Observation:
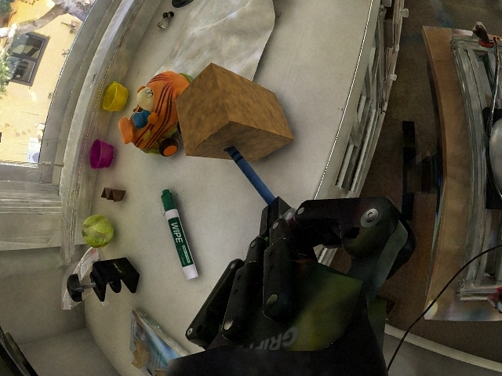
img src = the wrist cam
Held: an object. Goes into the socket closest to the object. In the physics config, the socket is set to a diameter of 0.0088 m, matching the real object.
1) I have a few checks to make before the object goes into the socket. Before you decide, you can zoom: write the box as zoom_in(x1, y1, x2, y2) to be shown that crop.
zoom_in(170, 110, 270, 210)
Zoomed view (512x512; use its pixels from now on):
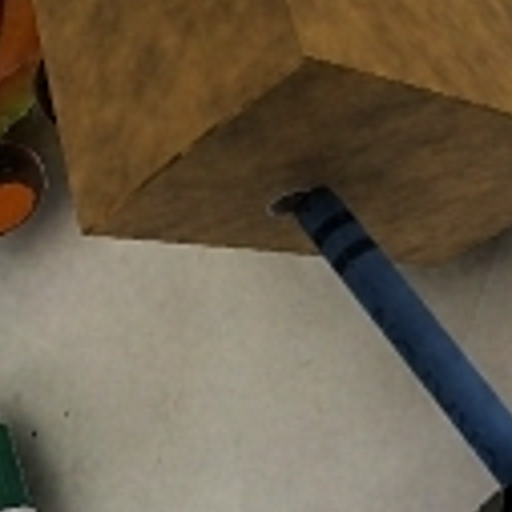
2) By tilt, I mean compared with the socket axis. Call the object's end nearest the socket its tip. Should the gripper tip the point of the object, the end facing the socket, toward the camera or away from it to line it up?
Toward the camera
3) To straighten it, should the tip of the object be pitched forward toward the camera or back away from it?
The tip should be pitched forward toward the camera.
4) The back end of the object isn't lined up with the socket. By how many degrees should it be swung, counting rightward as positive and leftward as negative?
-19°
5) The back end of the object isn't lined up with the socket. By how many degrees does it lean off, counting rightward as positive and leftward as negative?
+19°
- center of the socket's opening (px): x=296, y=202
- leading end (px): x=310, y=199
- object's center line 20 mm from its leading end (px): x=382, y=291
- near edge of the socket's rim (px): x=293, y=192
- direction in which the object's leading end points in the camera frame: [-0.59, -0.77, 0.25]
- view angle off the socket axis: 67°
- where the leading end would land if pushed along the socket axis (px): x=307, y=190
